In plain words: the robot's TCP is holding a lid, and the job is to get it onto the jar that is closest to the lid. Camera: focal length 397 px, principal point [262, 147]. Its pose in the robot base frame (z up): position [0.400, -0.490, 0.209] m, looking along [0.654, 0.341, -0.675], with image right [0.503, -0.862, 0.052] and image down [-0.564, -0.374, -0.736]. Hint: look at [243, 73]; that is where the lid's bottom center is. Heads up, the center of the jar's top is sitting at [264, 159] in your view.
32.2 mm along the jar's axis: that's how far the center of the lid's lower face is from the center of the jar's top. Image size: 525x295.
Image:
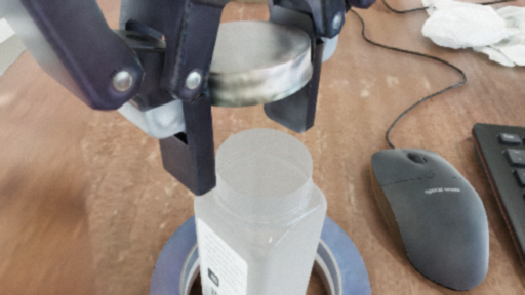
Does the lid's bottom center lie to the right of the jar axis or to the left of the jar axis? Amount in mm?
Left, 8.8 mm

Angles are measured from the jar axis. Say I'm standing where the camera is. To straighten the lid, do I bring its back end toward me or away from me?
Toward

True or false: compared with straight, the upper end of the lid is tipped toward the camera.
False

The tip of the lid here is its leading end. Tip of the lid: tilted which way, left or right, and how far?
7° to the right

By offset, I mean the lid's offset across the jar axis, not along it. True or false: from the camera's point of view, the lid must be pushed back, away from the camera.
False

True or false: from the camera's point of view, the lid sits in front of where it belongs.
False

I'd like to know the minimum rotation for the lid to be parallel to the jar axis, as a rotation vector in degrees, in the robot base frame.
[9, -3, 0]
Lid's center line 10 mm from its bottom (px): [240, 44]
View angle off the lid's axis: 65°
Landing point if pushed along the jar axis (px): [241, 145]
